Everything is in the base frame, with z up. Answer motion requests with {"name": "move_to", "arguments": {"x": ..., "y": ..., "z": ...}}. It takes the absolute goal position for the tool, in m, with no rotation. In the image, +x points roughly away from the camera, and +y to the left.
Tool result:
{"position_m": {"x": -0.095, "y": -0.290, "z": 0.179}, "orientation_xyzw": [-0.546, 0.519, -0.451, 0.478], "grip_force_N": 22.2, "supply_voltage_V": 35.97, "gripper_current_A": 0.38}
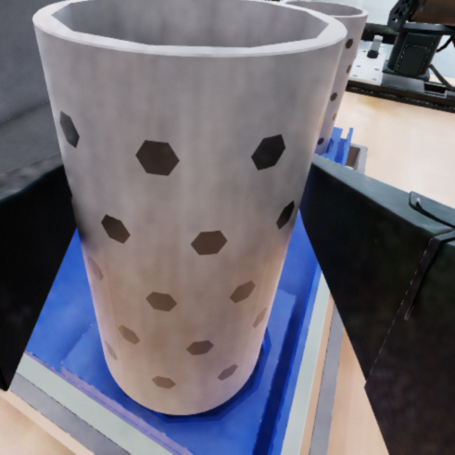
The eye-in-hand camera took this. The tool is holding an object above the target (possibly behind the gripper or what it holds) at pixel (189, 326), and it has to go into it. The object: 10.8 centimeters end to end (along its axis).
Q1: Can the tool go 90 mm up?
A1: {"name": "move_to", "arguments": {"x": -0.095, "y": -0.290, "z": 0.269}}

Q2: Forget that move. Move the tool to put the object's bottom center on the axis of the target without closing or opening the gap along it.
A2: {"name": "move_to", "arguments": {"x": -0.087, "y": -0.293, "z": 0.179}}

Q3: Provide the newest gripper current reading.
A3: 0.38 A
